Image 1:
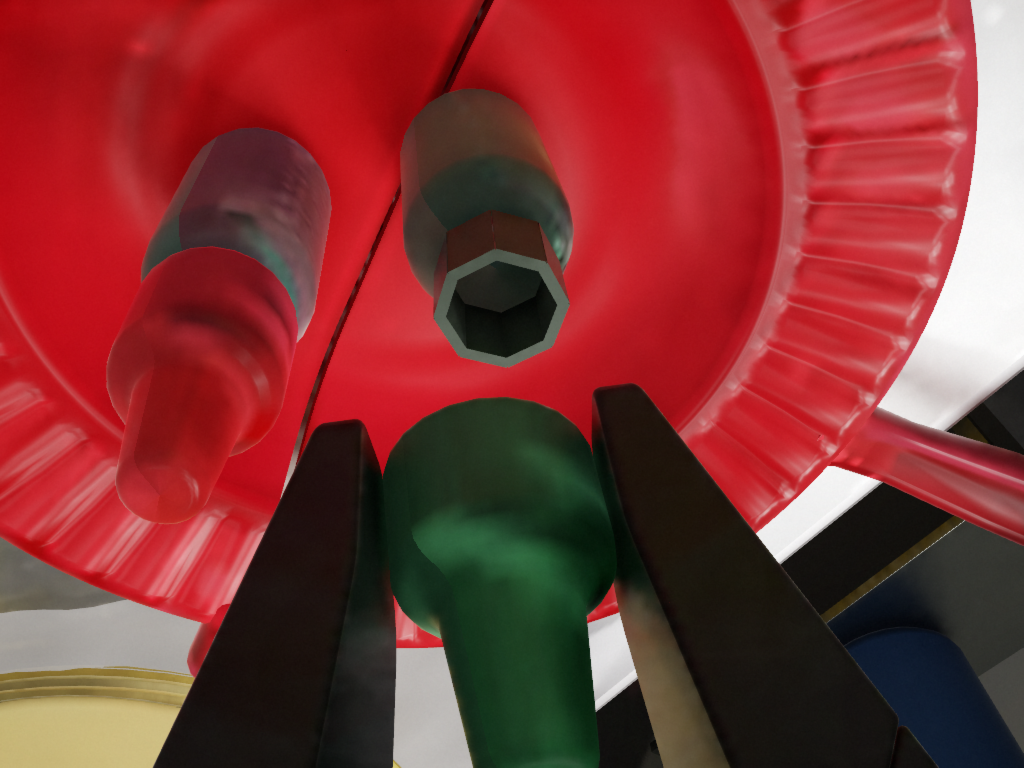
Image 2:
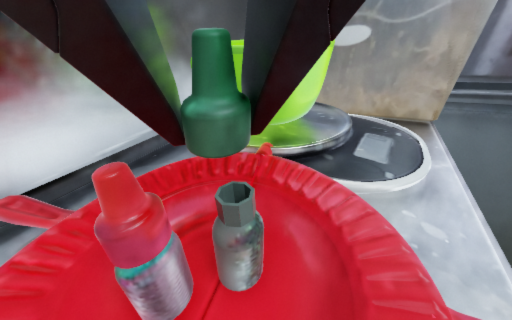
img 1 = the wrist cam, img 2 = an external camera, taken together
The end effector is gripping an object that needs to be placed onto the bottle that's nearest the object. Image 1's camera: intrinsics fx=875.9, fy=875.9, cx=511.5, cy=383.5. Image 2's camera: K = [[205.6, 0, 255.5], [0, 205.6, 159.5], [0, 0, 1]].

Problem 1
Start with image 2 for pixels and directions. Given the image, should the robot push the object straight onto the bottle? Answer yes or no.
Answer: No. Swing the object's tail end 6 deg to the far side, pivoting on its leading end. Move the object 2.8 mm right and 3.7 mm to the far side. Then slide it straight on.
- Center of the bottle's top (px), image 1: (501, 310)
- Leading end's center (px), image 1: (488, 468)
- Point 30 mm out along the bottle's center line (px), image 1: (520, 478)
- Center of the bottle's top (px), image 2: (234, 192)
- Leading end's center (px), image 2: (219, 142)
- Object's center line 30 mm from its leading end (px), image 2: (204, 32)
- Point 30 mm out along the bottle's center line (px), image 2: (224, 119)
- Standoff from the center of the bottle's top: 24.0 mm
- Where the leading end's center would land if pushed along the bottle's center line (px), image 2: (228, 199)
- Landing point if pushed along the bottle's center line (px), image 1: (478, 339)
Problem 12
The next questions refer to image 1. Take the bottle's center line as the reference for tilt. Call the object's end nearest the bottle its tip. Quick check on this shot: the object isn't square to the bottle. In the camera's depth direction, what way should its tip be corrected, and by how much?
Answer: Away from the camera, 6°
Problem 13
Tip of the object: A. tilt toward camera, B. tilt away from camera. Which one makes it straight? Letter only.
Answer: B
